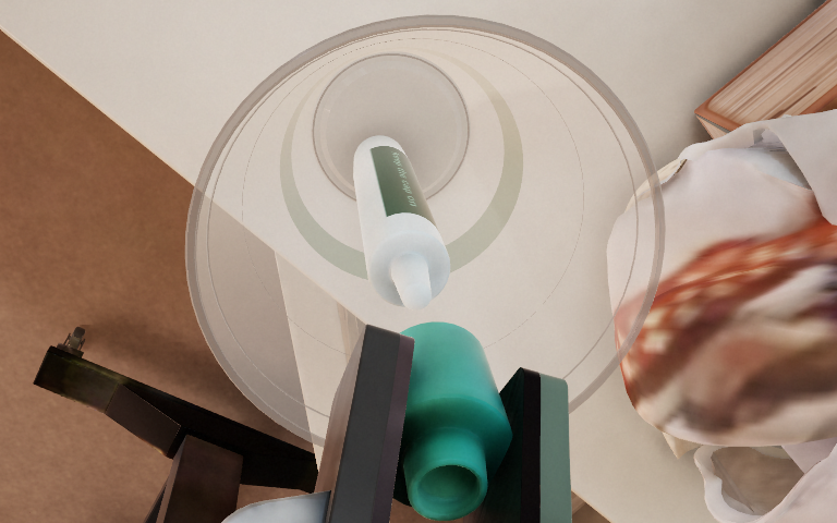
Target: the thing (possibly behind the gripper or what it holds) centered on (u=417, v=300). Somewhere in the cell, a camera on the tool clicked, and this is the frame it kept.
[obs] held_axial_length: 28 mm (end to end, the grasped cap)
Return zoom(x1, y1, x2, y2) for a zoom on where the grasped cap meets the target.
zoom(230, 110, 590, 470)
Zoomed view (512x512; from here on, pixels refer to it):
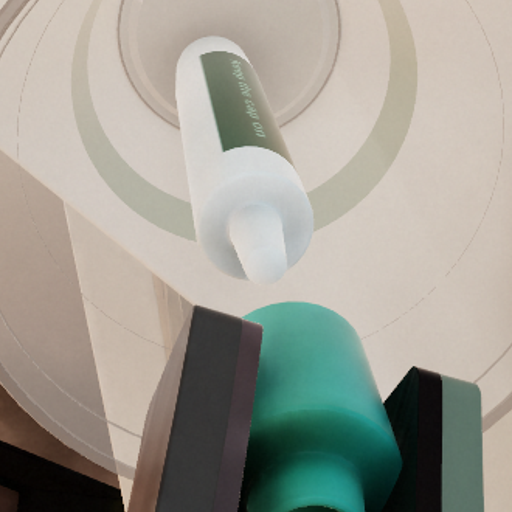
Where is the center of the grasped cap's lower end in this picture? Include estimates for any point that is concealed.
x=284, y=369
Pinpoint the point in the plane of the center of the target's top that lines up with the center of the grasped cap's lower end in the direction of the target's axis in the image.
x=256, y=247
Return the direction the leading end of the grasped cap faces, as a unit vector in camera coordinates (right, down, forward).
[-0.07, -0.44, 0.90]
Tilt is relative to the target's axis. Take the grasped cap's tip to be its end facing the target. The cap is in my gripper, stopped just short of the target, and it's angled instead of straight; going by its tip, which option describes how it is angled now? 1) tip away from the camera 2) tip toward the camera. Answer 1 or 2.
2
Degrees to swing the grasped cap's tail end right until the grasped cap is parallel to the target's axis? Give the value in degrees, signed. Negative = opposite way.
2.5
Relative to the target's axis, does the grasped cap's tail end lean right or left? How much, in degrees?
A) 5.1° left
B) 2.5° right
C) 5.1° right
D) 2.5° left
D
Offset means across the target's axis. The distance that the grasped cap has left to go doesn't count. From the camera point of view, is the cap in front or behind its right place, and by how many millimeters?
In front, 3.7 mm
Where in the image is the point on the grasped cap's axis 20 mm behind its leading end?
x=302, y=487
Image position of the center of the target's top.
x=266, y=270
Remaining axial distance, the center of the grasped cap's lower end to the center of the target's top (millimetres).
33.2 mm
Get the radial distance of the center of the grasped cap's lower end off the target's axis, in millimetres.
3.7 mm
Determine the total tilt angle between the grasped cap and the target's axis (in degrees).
4.2°
